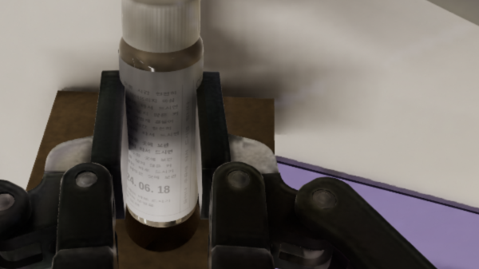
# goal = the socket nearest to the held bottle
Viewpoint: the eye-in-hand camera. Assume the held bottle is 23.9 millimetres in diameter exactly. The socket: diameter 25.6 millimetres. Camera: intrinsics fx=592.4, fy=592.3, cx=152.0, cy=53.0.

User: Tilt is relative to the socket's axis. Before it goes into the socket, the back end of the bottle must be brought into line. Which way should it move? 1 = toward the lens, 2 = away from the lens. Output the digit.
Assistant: 1
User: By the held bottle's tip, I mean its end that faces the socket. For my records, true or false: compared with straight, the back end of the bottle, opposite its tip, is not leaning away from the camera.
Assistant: False
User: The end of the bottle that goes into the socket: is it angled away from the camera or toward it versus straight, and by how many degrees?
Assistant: Toward the camera, 14°
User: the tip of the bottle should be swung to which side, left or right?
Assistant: right
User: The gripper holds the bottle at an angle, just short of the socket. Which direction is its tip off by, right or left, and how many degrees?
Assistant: Left, 7 degrees
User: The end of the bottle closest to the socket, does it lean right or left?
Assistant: It leans left.
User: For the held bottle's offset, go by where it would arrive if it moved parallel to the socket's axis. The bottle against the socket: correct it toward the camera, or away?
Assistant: toward the camera
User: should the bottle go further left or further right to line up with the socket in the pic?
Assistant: further left
